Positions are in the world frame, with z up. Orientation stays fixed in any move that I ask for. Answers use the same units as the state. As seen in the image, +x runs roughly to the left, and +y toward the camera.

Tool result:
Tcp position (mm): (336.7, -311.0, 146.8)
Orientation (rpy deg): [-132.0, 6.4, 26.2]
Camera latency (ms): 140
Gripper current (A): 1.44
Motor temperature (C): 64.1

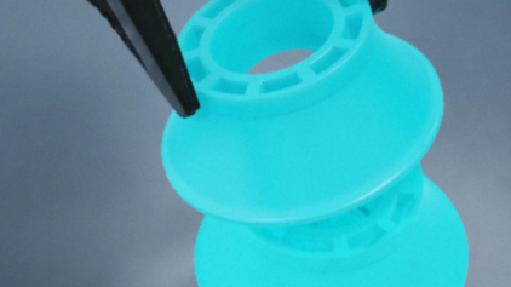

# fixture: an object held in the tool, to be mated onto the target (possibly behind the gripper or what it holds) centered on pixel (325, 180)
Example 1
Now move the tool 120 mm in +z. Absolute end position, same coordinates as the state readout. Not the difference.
(336.7, -311.0, 266.8)
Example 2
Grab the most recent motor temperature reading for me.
64.1 C
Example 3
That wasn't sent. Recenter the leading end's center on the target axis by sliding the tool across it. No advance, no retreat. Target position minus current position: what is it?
(-4.4, 11.4, 0.0)
